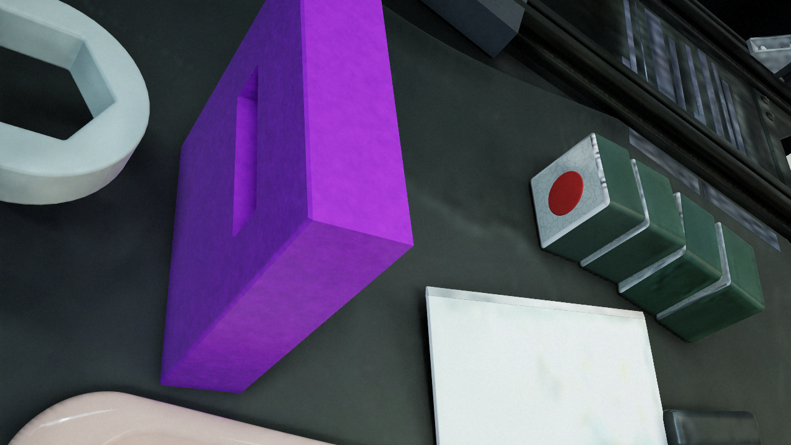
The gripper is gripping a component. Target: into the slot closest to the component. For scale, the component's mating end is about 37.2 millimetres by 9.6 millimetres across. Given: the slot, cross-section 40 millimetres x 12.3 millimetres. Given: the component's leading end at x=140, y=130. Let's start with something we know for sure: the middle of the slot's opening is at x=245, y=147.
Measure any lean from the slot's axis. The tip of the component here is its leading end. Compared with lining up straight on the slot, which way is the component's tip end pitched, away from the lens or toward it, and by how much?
Away from the lens, 3°
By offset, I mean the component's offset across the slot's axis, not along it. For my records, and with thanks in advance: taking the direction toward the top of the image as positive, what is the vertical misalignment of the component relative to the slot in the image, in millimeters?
-2.5 mm
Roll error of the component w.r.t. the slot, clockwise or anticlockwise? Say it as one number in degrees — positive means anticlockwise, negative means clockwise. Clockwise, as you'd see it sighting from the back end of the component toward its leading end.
1
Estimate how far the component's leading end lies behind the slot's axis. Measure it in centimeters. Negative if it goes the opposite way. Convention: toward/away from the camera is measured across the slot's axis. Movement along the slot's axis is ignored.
-1.41
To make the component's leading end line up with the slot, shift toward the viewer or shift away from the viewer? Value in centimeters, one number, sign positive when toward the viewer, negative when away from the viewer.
-1.41
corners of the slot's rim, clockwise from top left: x=258, y=63, x=256, y=209, x=232, y=239, x=237, y=97
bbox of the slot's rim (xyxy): [232, 63, 258, 239]
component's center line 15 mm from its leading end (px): x=52, y=100
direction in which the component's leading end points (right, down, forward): [0.80, 0.26, 0.55]
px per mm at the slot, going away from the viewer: 1.4
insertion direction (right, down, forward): [0.83, 0.23, 0.50]
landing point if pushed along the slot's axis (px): x=262, y=165
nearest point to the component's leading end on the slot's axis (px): x=133, y=114
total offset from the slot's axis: 1.43 cm
